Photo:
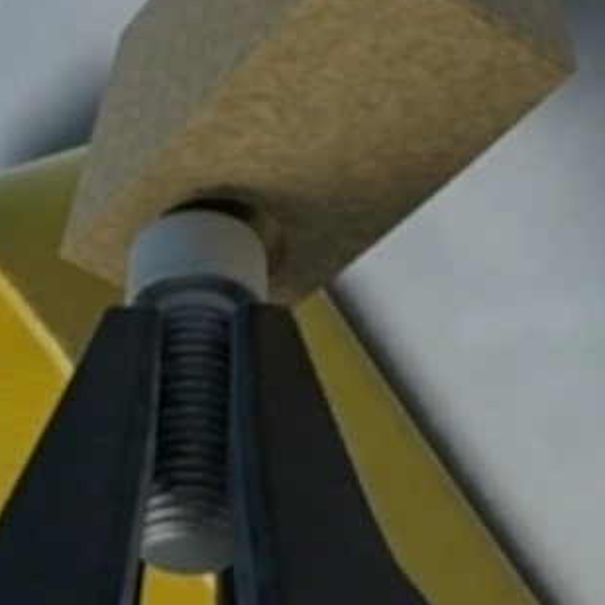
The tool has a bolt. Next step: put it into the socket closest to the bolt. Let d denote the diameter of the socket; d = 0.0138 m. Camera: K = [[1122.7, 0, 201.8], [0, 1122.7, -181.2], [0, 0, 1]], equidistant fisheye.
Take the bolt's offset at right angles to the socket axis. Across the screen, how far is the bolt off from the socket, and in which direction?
2 mm to the left
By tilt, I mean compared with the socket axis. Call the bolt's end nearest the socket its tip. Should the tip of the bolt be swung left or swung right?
It should be swung right.
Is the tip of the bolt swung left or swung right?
It's swung left.
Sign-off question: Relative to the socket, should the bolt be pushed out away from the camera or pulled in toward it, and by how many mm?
Out away from the camera, 3 mm
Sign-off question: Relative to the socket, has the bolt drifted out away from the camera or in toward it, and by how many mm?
In toward the camera, 3 mm
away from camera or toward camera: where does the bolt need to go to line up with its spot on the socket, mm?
away from camera, 3 mm
